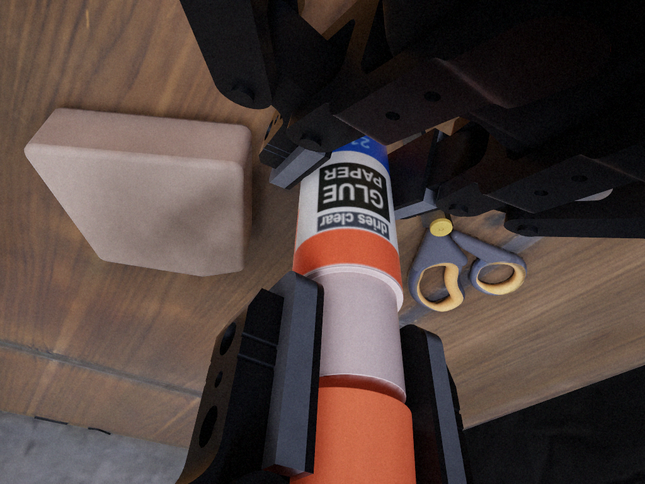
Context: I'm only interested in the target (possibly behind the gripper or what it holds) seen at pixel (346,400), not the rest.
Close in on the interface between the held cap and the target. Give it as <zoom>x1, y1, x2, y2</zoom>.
<zoom>210, 264, 430, 484</zoom>
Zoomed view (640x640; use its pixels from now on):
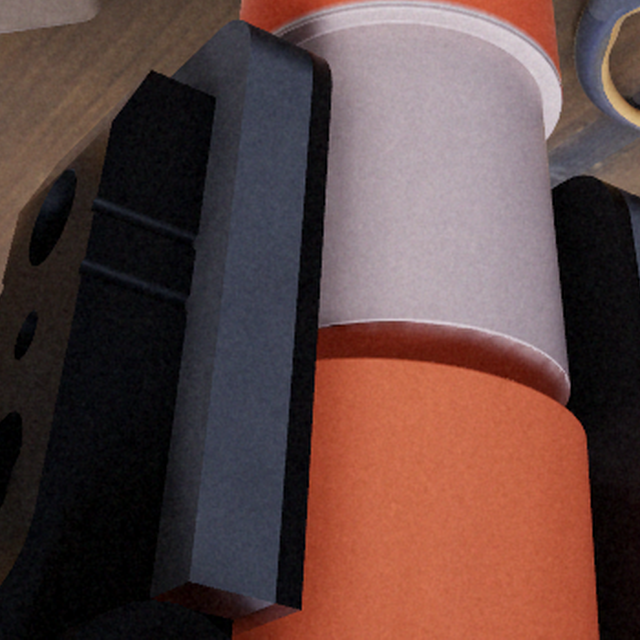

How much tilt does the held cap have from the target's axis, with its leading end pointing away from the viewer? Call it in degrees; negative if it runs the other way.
-0.7

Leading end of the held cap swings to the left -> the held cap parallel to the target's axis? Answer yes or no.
yes

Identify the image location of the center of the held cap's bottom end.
[386, 437]

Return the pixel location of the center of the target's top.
[398, 396]

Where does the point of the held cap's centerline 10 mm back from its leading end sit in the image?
[381, 596]

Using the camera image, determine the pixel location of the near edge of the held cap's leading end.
[385, 356]

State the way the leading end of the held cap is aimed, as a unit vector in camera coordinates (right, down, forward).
[0.06, -0.75, 0.66]

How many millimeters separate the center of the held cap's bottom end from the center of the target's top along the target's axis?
2.8 mm

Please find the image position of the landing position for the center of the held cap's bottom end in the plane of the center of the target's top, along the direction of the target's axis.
[386, 397]
